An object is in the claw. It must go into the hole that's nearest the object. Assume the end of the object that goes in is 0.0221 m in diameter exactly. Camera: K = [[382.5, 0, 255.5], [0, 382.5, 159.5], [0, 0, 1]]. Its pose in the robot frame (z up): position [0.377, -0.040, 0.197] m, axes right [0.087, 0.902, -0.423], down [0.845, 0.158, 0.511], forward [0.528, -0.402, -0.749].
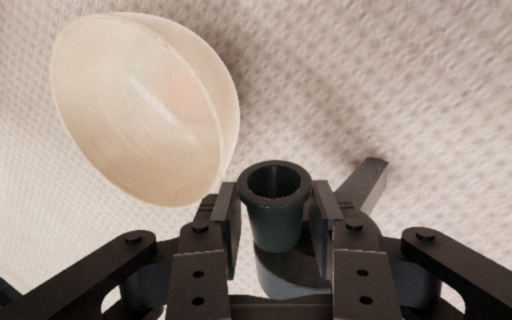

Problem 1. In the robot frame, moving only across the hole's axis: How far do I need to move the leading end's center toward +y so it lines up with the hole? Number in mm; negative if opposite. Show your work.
Move to the right ≈ 17.8 mm, along [0.00, 0.93, -0.37]
Move further from the camera ≈ 5.1 mm, along [0.00, -0.37, -0.93]
y: 17.8 × 0.93 + 5.1 × -0.37 = 14.7 mm
Answer: 14.7
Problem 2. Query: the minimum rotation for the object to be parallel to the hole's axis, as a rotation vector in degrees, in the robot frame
[0, -2, 2]
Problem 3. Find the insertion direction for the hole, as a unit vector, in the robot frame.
[1.00, 0.00, 0.00]
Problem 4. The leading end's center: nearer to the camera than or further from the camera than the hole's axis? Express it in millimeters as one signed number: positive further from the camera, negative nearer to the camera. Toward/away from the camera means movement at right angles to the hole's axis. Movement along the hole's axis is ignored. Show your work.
Leading end at (276,236), hole at (317,237)
Gap along the axis ≈ 5.7 mm
Pushed straight in, it lands at (277,245)
Its miss has a component of 8.1 px nearer to the camera
Scale that way ≈ 1.61 px/mm
Offset = 8.1 / 1.61 = 5.0 mm
Answer: -5.0
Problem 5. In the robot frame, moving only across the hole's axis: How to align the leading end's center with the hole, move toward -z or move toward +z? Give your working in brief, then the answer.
Move to the right ≈ 17.8 mm, along [0.00, 0.93, -0.37]
Move further from the camera ≈ 5.1 mm, along [0.00, -0.37, -0.93]
z: 17.8 × -0.37 + 5.1 × -0.93 = -11.3 mm
Answer: -z
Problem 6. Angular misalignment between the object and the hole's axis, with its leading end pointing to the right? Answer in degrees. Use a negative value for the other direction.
-2
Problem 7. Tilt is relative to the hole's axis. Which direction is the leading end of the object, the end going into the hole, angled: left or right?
left
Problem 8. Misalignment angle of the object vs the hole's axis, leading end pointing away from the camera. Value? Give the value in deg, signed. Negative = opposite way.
2
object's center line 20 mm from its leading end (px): (274,201)
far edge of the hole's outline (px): (315,219)
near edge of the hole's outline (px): (319,257)
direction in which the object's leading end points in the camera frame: [0.06, 0.82, 0.56]
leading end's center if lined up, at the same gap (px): (317,227)
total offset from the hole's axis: 18.5 mm
